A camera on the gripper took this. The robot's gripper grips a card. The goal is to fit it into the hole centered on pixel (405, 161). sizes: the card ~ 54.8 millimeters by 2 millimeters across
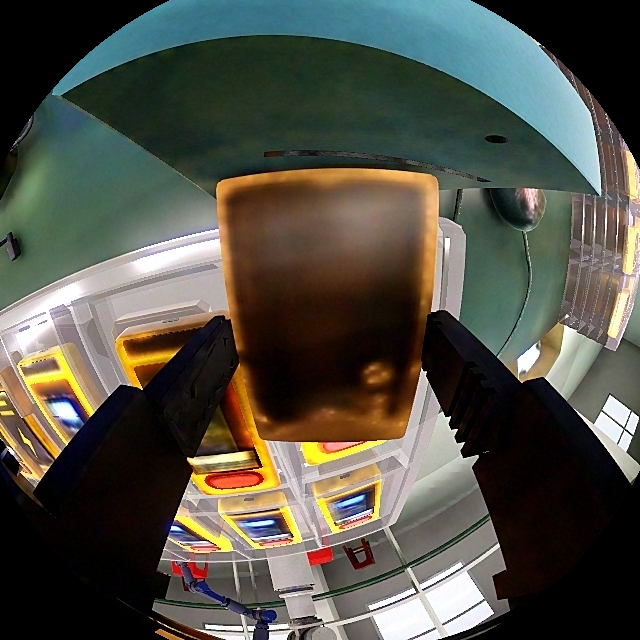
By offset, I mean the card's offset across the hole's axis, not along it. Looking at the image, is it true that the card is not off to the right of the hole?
Yes
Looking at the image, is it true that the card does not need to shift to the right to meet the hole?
No
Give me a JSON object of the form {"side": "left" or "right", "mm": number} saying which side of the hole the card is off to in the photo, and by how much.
{"side": "left", "mm": 18}
